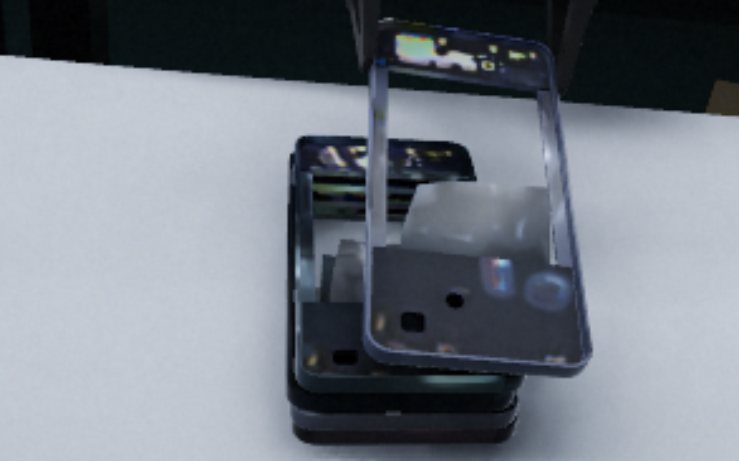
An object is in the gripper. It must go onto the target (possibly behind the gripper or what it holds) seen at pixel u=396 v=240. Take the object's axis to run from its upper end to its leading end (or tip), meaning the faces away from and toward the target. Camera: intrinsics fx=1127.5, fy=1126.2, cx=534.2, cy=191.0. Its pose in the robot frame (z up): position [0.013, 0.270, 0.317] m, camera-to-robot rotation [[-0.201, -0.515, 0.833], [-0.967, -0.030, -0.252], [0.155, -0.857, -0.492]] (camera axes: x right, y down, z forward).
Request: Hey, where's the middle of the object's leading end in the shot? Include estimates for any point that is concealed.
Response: (468, 186)
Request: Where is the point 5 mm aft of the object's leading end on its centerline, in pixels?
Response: (471, 177)
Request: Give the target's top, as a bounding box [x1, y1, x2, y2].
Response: [293, 134, 533, 380]
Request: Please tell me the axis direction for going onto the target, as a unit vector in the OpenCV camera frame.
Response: [-0.15, 0.86, 0.49]
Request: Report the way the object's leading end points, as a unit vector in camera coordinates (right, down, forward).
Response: [-0.26, 0.66, 0.71]
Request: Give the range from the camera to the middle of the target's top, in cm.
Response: 44.0 cm
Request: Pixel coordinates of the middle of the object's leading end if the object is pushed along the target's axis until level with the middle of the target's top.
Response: (459, 247)
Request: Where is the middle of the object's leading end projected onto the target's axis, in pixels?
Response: (404, 178)
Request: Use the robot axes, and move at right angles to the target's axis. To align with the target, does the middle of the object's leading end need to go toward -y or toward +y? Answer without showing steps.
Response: +y
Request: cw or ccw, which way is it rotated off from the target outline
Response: cw
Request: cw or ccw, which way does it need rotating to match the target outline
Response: ccw
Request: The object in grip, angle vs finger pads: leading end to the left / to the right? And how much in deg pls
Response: Hard to tell from this view: somewhere between 10° left and 22° right. A closer look or another angle would help.
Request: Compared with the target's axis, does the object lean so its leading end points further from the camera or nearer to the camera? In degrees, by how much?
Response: Further, 17°
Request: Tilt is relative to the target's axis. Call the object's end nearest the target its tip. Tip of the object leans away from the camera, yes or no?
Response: Yes
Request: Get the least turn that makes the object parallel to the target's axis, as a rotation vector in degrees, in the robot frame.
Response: [-3, 18, 0]
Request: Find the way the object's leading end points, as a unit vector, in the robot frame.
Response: [0.30, 0.05, -0.95]
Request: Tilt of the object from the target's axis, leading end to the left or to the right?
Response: Left
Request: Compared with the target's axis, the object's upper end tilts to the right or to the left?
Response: Right
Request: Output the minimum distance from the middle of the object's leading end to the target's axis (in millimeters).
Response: 24 mm
